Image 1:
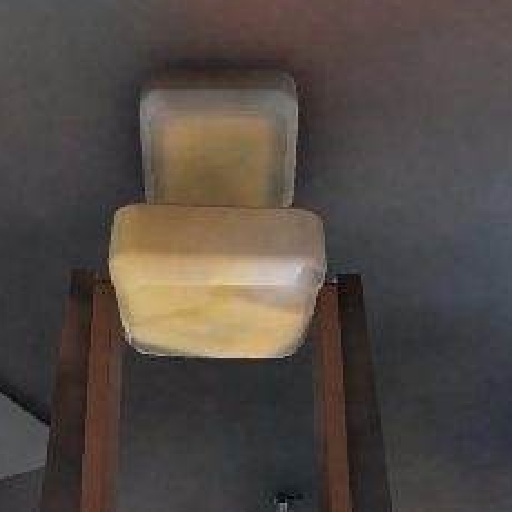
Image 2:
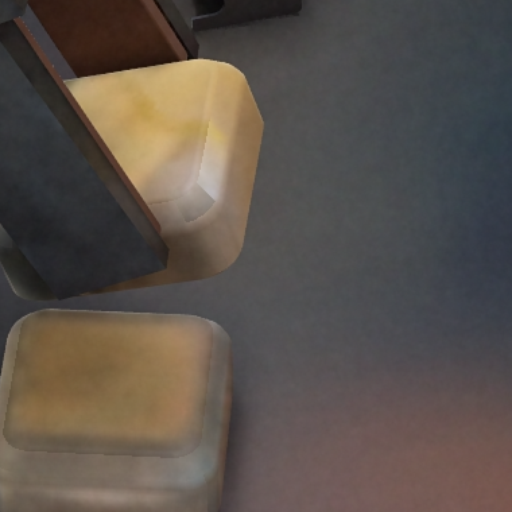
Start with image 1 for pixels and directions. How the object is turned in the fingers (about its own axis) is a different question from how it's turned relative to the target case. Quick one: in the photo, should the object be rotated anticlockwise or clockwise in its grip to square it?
It should be rotated anticlockwise in its grip.

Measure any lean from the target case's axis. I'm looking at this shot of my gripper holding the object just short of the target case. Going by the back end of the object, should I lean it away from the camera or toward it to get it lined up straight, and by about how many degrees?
Toward the camera, 16°

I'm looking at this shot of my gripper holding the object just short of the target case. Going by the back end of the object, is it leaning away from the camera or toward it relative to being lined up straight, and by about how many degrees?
Away from the camera, 16°

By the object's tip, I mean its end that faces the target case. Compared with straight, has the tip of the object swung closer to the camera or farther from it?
closer

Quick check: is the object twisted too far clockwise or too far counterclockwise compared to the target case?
clockwise

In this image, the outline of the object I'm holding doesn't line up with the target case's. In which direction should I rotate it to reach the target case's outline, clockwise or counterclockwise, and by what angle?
Counterclockwise, 2°.

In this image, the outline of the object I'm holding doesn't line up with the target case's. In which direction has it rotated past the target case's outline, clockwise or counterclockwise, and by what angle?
Clockwise, 2°.

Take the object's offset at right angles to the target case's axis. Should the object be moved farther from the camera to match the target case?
Yes

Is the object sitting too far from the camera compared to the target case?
No
